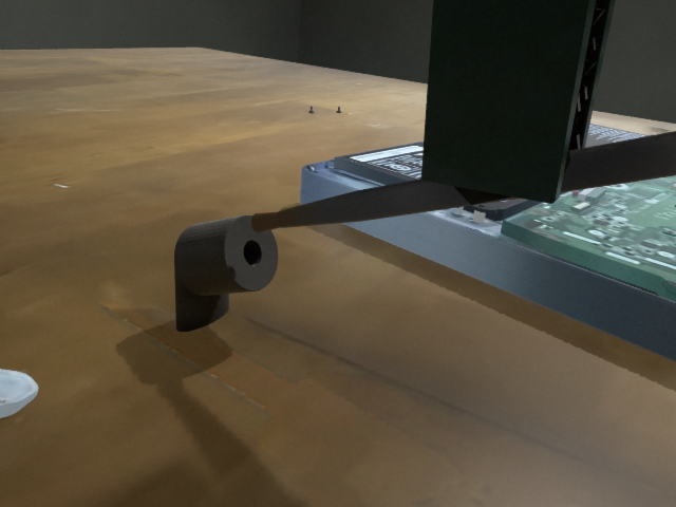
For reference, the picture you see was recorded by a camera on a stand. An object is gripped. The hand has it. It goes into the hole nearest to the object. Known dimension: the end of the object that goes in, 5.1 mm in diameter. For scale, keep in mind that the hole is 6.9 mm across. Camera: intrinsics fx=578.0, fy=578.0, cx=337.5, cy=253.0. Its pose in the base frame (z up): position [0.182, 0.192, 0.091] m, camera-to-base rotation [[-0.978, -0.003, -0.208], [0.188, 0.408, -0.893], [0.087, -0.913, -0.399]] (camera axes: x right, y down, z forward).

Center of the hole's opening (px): (252, 252)
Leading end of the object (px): (258, 223)
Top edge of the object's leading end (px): (256, 213)
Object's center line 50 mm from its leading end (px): (434, 194)
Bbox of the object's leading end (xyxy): [251, 213, 264, 233]
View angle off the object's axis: 48°
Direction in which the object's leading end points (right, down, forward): [-0.81, 0.09, 0.57]
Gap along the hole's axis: 6.4 mm
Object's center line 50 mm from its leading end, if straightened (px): (432, 192)
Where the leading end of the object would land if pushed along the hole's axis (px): (240, 226)
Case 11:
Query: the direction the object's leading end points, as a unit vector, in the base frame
[0.68, -0.63, -0.38]
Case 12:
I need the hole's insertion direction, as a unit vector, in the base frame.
[0.67, -0.63, -0.39]
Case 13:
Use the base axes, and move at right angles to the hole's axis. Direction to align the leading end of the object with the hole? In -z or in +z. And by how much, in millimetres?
-z, 7.2 mm
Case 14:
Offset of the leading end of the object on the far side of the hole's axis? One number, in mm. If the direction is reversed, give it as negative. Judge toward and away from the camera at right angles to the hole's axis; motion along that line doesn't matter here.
-2.9
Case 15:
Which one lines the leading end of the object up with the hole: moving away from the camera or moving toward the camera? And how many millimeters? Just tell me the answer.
Away, 2.9 mm
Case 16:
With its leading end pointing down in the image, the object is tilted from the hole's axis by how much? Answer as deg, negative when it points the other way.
0
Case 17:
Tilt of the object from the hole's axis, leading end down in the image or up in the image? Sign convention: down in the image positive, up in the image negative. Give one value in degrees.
0
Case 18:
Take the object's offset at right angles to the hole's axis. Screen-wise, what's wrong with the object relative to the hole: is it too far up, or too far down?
It's too far up on the screen.
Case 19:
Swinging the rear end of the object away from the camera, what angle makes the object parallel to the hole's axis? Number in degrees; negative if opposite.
-1
